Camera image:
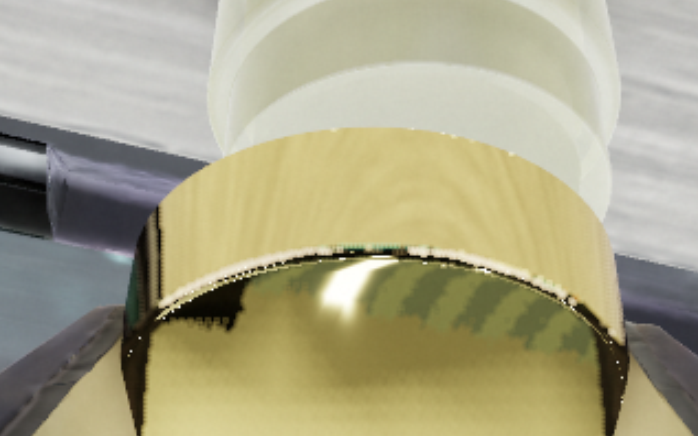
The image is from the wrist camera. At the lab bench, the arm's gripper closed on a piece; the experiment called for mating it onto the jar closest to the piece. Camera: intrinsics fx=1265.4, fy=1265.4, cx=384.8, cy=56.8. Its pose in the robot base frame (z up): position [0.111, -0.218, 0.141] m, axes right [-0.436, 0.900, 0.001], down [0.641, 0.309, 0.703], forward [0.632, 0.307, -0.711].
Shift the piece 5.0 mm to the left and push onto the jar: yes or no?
No. That move goes the wrong way. Shift the piece 5.0 mm to the right. Then guide it straight on.
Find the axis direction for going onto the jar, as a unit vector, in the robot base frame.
[0.00, 0.00, -1.00]
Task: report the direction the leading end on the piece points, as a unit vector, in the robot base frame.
[0.00, 0.00, -1.00]
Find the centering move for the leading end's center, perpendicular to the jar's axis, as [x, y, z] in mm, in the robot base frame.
[-2.2, 4.5, 0.0]
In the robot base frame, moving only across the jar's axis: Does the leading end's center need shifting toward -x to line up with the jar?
Yes
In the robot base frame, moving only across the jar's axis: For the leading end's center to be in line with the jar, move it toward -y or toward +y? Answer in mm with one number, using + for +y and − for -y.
4.5
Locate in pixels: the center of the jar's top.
(415, 200)
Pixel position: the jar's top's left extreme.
(219, 202)
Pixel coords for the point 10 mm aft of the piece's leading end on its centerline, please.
(373, 362)
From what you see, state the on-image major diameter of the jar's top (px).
392
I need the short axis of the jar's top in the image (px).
249
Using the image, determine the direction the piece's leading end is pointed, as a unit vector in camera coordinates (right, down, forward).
[0.00, -0.70, 0.71]
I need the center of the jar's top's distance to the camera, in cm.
15.6 cm
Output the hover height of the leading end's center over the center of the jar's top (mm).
12.7
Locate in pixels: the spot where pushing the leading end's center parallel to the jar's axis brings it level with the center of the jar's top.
(374, 200)
